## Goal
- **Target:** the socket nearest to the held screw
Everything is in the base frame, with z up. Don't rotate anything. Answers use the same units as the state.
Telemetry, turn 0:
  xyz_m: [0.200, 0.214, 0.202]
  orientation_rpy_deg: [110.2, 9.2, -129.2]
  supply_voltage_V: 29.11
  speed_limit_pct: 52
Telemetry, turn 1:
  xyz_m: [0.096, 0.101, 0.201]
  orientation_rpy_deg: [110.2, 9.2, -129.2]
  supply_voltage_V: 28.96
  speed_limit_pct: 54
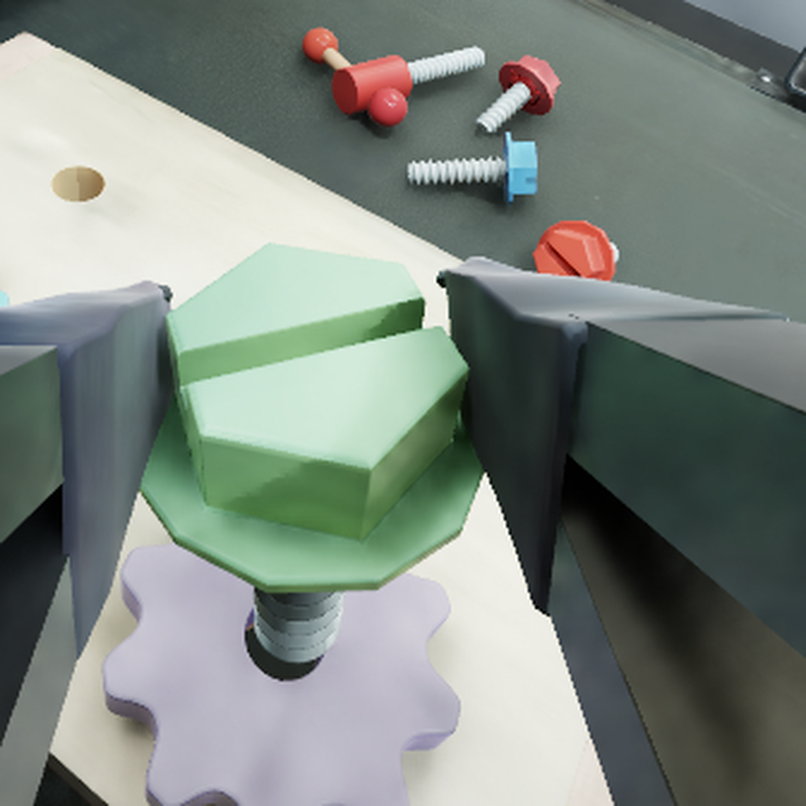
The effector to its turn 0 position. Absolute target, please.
[0.200, 0.214, 0.202]
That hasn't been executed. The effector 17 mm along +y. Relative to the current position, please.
[0.000, 0.017, 0.000]
